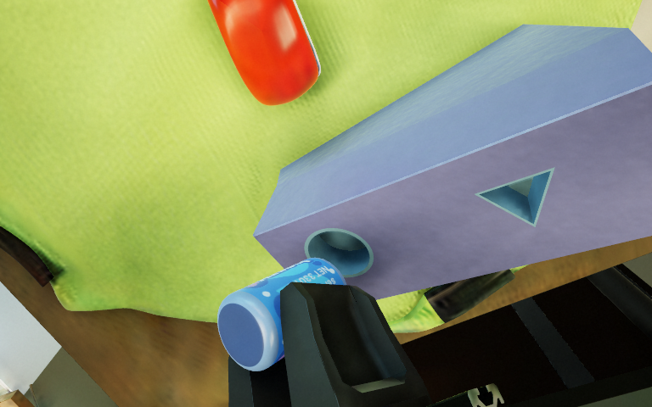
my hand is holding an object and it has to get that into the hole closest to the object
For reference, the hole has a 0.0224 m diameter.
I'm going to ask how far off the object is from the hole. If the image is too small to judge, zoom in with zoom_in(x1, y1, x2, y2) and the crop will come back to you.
zoom_in(150, 137, 420, 407)
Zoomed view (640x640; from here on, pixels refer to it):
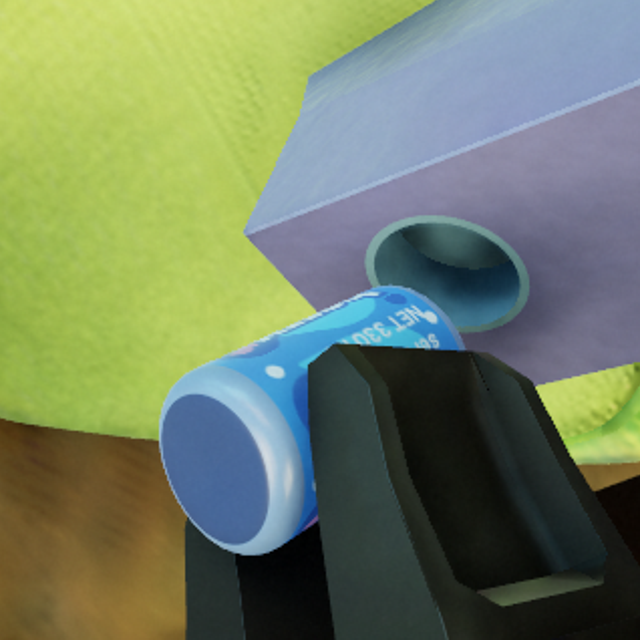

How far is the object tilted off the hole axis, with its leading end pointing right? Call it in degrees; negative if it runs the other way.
+29

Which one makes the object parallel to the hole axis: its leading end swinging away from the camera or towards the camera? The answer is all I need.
towards

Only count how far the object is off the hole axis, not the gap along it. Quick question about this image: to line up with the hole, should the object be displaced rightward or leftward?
It should be displaced rightward.

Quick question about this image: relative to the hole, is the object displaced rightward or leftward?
It's displaced leftward.

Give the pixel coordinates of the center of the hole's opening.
(446, 277)

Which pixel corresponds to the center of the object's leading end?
(415, 355)

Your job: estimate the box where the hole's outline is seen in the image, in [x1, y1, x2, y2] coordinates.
[374, 222, 520, 326]

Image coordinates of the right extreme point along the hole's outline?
(519, 296)

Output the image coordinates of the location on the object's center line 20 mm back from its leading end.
(318, 411)

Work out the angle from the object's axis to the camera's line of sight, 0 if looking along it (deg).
43

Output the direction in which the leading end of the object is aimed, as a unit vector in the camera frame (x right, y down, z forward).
[0.59, -0.18, 0.79]

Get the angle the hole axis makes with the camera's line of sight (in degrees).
48

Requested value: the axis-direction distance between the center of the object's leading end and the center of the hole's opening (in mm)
16.0

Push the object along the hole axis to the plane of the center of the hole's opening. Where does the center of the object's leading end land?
(437, 271)

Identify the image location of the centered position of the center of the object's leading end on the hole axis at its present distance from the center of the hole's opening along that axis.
(424, 361)
